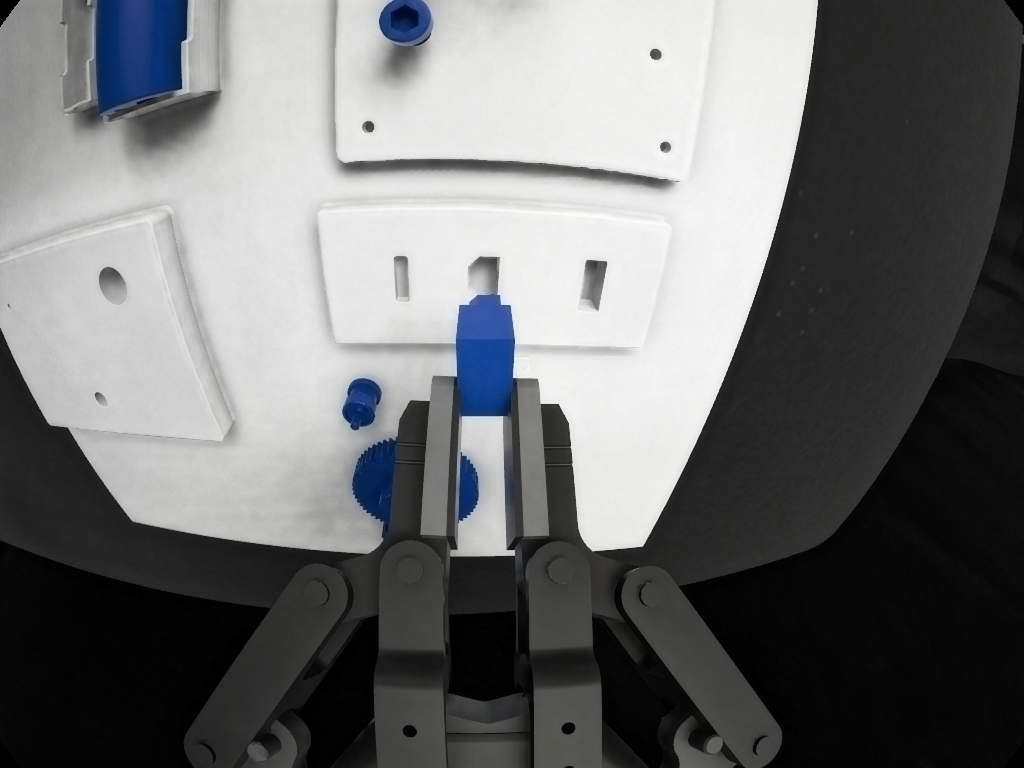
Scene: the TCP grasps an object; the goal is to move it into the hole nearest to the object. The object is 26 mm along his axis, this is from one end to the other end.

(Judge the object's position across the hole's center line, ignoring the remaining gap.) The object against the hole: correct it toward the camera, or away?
away
